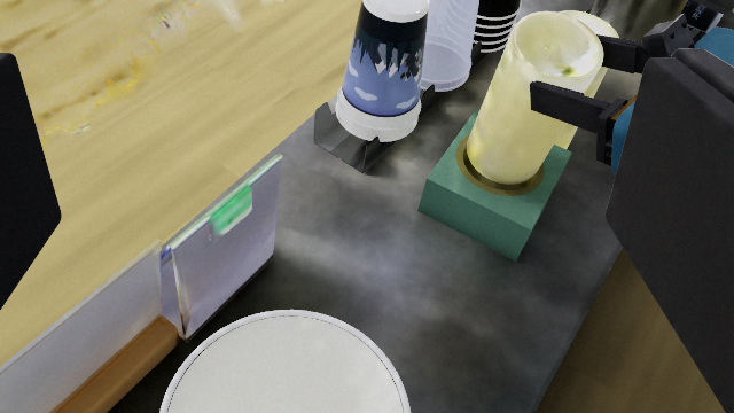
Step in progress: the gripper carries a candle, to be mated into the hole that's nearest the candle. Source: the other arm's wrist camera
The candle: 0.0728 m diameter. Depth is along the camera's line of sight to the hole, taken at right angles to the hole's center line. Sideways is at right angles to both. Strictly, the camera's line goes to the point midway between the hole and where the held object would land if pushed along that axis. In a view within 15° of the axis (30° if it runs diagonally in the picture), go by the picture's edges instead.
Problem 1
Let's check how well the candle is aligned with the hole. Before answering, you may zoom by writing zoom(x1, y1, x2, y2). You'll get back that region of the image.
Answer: zoom(400, 0, 660, 260)
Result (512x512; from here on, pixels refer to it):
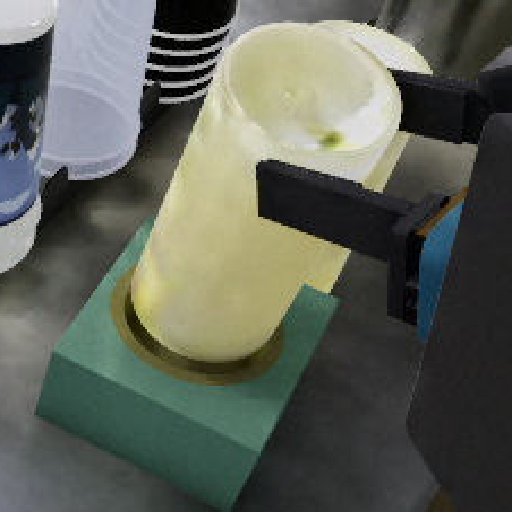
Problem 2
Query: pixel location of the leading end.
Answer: (203, 302)
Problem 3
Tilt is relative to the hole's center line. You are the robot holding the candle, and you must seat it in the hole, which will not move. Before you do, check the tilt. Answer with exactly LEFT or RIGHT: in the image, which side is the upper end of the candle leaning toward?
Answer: RIGHT
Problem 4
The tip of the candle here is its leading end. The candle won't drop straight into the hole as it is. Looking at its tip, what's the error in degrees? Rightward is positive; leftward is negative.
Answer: -3°
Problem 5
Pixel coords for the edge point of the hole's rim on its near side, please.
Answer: (176, 367)
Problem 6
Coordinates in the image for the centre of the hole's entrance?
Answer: (197, 317)
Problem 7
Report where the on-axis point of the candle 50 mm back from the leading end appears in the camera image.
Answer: (235, 239)
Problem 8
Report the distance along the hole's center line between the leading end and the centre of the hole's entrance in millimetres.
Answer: 13 mm
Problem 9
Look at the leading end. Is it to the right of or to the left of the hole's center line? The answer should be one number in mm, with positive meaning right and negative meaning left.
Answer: 0
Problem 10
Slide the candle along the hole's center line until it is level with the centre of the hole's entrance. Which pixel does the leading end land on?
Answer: (196, 319)
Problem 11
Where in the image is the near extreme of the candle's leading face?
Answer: (180, 356)
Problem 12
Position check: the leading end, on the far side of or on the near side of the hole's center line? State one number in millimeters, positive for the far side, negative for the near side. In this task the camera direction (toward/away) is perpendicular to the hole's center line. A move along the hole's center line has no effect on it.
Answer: -1
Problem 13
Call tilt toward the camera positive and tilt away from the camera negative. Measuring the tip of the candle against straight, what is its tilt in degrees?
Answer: -8°
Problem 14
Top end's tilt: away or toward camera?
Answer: toward
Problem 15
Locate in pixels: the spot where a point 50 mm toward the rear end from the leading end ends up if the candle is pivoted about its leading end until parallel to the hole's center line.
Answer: (233, 227)
